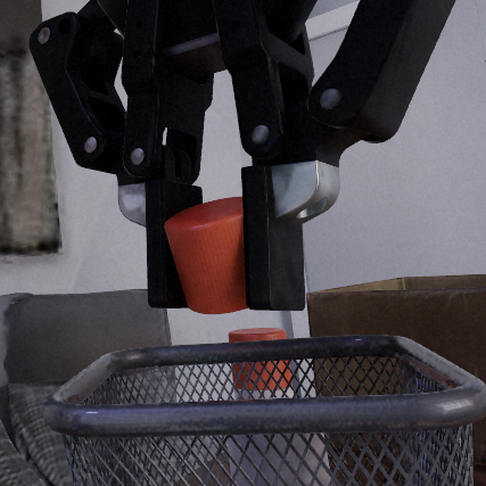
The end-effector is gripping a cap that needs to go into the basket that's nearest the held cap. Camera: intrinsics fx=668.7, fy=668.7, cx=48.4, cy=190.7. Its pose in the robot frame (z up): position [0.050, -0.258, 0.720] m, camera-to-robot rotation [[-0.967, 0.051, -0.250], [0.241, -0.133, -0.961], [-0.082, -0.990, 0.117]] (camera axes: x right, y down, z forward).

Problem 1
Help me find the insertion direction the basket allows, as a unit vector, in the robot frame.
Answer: [0.00, 0.00, -1.00]
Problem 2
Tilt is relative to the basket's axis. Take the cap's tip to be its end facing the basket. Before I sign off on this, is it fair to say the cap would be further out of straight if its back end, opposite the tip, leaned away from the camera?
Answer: No
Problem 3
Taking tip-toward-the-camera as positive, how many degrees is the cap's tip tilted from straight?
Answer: -17 degrees
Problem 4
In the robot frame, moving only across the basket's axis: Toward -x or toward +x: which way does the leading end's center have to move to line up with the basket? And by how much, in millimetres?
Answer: 0 mm
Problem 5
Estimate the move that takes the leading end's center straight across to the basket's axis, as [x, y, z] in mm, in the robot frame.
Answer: [-0.4, 0.7, 0.0]
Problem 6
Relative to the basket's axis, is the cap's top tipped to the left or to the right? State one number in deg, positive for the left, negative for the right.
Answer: 9
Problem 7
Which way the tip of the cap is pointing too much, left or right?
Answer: It points too much to the right.
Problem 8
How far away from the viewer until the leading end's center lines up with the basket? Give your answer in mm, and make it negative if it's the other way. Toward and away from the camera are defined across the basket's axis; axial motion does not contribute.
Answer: 0
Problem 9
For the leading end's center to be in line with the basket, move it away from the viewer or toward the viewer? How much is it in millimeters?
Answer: 0 mm
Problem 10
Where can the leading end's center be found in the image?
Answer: (233, 294)
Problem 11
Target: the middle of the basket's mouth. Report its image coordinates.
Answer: (244, 366)
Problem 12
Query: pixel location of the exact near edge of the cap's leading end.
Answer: (238, 311)
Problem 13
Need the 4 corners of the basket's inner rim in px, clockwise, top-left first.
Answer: (45, 405), (116, 351), (387, 338), (480, 394)
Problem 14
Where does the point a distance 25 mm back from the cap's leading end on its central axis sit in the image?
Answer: (209, 212)
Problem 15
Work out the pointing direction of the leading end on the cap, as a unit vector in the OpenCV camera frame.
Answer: [0.31, 0.94, 0.13]
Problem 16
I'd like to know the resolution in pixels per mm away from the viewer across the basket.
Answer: 0.6
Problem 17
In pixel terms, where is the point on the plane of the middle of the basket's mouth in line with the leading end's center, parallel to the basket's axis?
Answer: (241, 366)
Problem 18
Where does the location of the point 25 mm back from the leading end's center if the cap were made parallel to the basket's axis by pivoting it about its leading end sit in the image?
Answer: (223, 207)
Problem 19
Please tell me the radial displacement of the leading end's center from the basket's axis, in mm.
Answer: 1 mm
